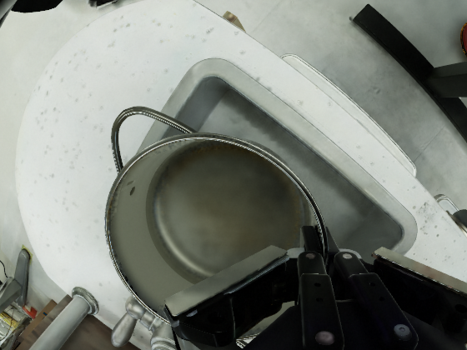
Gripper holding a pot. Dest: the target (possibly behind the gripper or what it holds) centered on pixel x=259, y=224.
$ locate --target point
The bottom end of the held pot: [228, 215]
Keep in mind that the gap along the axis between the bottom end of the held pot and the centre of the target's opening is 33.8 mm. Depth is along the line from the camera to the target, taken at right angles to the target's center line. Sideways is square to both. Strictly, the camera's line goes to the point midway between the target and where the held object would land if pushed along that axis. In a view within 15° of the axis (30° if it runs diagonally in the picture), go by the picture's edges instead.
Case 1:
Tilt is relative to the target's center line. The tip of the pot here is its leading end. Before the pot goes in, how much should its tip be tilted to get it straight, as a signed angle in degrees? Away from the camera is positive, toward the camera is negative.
-2°

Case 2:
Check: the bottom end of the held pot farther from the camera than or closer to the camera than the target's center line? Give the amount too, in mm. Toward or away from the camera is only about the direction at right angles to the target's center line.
Closer, 13 mm

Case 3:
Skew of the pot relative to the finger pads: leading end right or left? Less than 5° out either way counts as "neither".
neither

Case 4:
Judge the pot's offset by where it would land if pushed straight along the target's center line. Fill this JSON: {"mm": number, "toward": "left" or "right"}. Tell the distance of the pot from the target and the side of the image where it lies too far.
{"mm": 25, "toward": "left"}
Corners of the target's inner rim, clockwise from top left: [207, 68], [408, 233], [298, 333], [120, 212]
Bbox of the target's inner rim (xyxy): [120, 68, 408, 333]
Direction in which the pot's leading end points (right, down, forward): [0.04, -0.31, 0.95]
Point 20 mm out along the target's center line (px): [256, 234]
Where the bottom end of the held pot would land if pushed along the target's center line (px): [236, 200]
